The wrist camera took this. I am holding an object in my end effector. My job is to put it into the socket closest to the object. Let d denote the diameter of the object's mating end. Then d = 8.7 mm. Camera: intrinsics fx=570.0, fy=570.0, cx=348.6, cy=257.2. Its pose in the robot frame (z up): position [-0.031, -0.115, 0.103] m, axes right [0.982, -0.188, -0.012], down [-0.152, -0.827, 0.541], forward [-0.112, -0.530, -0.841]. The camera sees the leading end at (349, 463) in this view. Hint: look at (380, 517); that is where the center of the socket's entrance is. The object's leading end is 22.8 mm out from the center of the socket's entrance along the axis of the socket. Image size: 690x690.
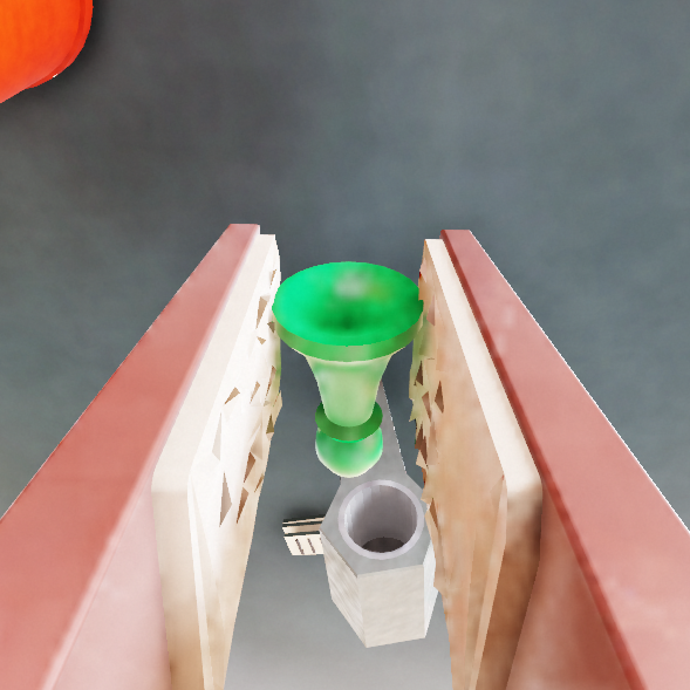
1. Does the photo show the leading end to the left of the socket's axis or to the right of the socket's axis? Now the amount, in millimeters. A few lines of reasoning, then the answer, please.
Leading end at (349, 463), socket at (380, 517)
Gap along the axis ≈ 22.8 mm
Pushed straight in, it lands at (360, 558)
Its miss has a component of 23.9 px left
Scale that way ≈ 6.23 px/mm
Offset = 23.9 / 6.23 = 3.8 mm
=> Left, 3.8 mm
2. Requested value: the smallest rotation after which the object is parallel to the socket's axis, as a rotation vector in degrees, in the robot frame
[4, 0, 4]
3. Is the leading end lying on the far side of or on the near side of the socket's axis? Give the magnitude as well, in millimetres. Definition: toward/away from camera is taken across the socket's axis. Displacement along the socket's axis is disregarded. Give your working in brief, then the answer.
Leading end at (349, 463), socket at (380, 517)
Gap along the axis ≈ 22.8 mm
Pushed straight in, it lands at (360, 558)
Its miss has a component of 38.6 px to the near side
Scale that way ≈ 5.93 px/mm
Offset = 38.6 / 5.93 = 6.5 mm
=> Near side, 6.5 mm
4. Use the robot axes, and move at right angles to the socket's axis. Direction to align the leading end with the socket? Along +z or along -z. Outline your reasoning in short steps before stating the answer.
Move right ≈ 3.8 mm, along [0.99, -0.11, -0.08]
Move to the far side ≈ 6.5 mm, along [-0.07, 0.01, -1.00]
z: 3.8 × -0.08 + 6.5 × -1.0 = -6.8 mm
=> -z
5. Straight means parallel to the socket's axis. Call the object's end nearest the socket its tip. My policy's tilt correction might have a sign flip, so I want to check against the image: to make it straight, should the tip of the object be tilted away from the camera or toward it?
The tip should be tilted away from the camera.
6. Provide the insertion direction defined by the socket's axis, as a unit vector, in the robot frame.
[-0.11, -0.99, 0.00]
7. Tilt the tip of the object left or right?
Right
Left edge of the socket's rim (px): (344, 521)
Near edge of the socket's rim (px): (385, 552)
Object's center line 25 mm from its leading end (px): (347, 308)
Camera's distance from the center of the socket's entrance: 10.4 cm
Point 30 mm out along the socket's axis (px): (370, 387)
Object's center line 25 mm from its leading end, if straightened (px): (331, 318)
